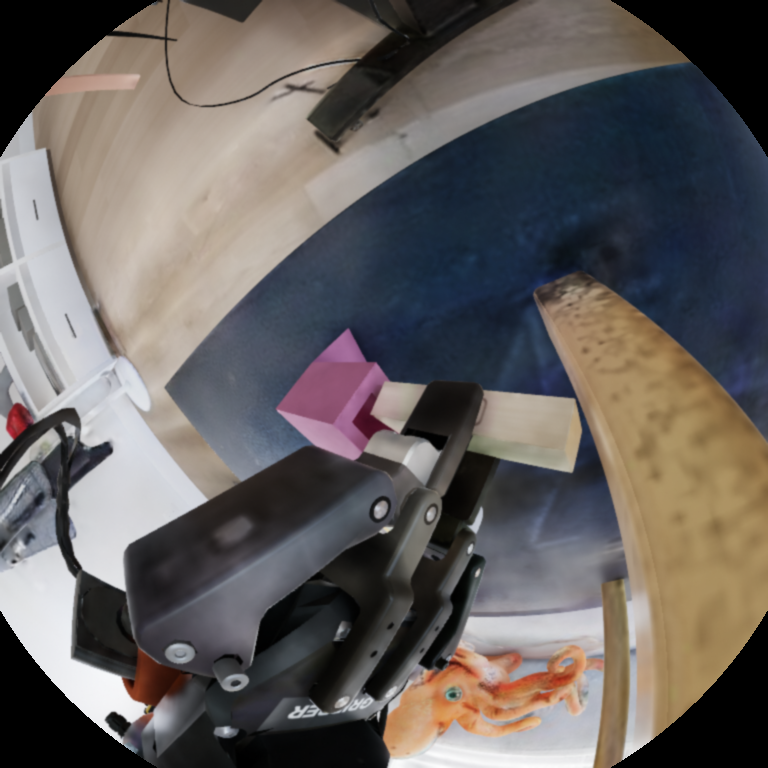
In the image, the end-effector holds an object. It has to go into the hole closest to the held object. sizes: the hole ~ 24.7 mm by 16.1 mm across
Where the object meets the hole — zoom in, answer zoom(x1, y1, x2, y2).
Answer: zoom(300, 210, 630, 540)
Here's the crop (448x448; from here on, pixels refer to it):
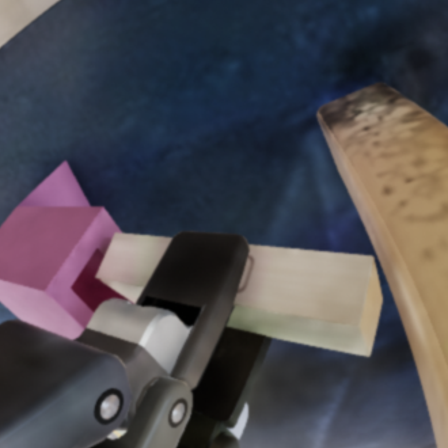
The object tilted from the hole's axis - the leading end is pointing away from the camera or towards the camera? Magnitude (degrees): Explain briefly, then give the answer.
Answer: Leading end at [128, 271]
50 mm back along its center line: [273, 295]
If it were straight, that would be at [275, 291]
The difference has a component of 1.8 px towards the camera
At about 1.44 px/mm, that's 1.8 / 1.44 = 1.2 mm
Its tail end leans asin(1.2 / 50) = 1° that way, so its leading end points away from the camera
Answer: away, 1°
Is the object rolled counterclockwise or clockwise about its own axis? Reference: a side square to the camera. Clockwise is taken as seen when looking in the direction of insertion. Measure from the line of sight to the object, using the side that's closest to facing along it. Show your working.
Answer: Across its leading end, its midline runs from [118, 293] to [137, 250]
Square to the camera, that would run from [123, 295] to [132, 247]
So it's rolled about 19° clockwise
Answer: clockwise
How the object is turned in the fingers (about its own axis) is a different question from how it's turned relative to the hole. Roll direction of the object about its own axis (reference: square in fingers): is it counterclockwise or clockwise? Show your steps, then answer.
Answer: Across its leading end, its midline runs from [118, 293] to [137, 250]
Square in the fingers, that would run from [115, 290] to [139, 252]
So it's rolled about 12° counterclockwise
Answer: counterclockwise
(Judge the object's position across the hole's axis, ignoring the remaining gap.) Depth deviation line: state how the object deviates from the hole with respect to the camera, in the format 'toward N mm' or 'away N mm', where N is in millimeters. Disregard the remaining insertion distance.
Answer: away 2.7 mm
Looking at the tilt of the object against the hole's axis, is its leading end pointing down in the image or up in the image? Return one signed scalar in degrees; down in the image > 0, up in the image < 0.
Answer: -1
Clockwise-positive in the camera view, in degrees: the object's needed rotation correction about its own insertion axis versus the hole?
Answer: 12°
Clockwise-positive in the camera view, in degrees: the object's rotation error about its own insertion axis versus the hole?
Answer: -12°
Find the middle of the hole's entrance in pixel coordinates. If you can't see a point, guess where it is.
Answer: [104, 290]
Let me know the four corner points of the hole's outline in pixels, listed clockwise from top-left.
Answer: [97, 247], [134, 293], [111, 331], [70, 288]
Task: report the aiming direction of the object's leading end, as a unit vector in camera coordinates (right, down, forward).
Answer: [-0.69, -0.07, 0.72]
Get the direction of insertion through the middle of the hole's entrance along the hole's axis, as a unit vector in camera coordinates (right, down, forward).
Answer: [-0.72, -0.05, 0.70]
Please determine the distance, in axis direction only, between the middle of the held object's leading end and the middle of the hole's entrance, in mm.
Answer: 6.0 mm
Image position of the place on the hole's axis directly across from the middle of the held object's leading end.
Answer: [118, 293]
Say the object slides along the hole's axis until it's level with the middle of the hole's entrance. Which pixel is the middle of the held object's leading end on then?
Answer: [114, 269]
